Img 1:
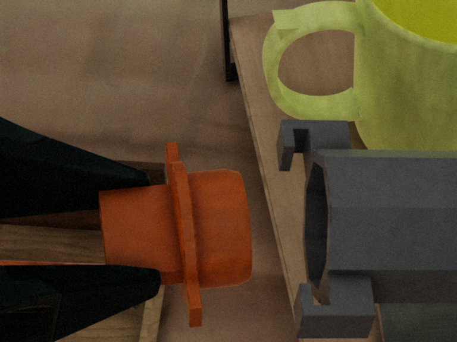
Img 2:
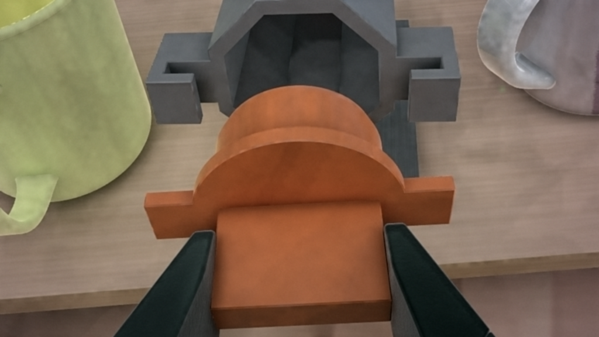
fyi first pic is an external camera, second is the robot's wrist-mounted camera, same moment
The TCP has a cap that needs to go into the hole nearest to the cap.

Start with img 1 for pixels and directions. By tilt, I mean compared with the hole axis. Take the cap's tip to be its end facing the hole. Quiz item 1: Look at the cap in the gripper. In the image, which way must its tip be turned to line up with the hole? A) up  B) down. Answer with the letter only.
B
